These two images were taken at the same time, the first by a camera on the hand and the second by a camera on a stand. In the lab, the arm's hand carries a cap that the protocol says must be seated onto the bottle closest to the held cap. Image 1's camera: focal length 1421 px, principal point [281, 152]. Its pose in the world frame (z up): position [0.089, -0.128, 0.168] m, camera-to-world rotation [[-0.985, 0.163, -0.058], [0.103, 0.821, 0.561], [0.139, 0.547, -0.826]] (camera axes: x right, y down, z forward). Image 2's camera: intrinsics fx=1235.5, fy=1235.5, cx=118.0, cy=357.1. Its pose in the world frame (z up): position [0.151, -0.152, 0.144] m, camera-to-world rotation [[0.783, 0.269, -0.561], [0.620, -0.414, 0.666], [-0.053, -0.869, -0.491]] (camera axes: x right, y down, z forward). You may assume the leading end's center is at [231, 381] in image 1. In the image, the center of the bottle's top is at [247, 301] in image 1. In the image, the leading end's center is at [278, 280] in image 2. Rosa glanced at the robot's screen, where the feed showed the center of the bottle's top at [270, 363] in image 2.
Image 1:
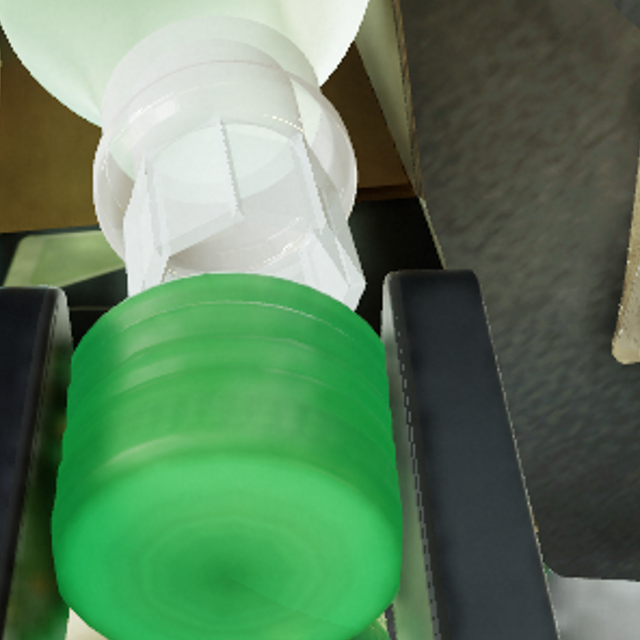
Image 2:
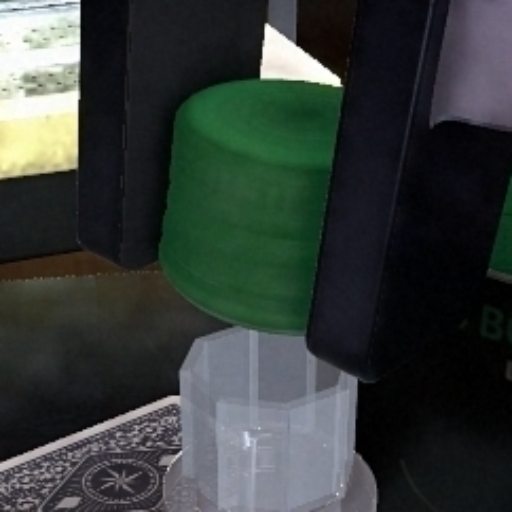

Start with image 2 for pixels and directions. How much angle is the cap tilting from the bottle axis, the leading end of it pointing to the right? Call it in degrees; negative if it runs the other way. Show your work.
Leading end at [278, 280]
10 mm back along its center line: [291, 193]
If it were straight, that would be at [279, 191]
The difference has a component of 12.0 px to the right
At about 10.03 px/mm, that's 12.0 / 10.03 = 1.2 mm
Its back end leans asin(1.2 / 10) = 7° that way, so its leading end points to the left
Final answer: -7

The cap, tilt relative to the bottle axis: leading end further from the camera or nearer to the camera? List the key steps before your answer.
If it were straight, the cap would be seen about 64° from end-on
It's seen about 62° from end-on
Its back end leans 64 - 62 = 2° nearer to the camera, so its leading end points further from the camera
Final answer: further

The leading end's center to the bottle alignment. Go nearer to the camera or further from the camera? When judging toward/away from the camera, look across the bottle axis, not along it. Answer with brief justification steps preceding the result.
Image 2: leading end at [278, 280], bottle at [270, 363]
Image 1: leading end at [231, 381], bottle at [247, 301]
Let g be the gap along the axis, d the offset away from image 2's camera, and s the offset to the right in image 2
s ≈ 0.9 mm
In image 2 it looks 8.7 mm out along the axis: 0.87 g + 0.5 d = 8.7
In image 1 it looks -2.4 mm across the axis (right is positive): 0.5 d - 0.86 s = -2.4
Solving: g = 11.9 mm, d = -3.3 mm
Final answer: further
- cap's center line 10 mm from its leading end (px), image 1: [230, 480]
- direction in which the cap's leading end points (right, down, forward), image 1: [-0.02, -0.59, 0.81]
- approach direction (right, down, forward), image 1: [-0.14, -0.55, 0.83]
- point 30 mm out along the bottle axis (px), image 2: [272, 103]
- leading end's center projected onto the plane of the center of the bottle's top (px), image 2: [277, 378]
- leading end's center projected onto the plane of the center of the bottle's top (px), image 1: [215, 285]

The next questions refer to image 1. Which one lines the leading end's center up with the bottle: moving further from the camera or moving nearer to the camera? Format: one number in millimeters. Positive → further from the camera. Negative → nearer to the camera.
2.4

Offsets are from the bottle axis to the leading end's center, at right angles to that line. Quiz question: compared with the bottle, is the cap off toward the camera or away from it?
Toward it
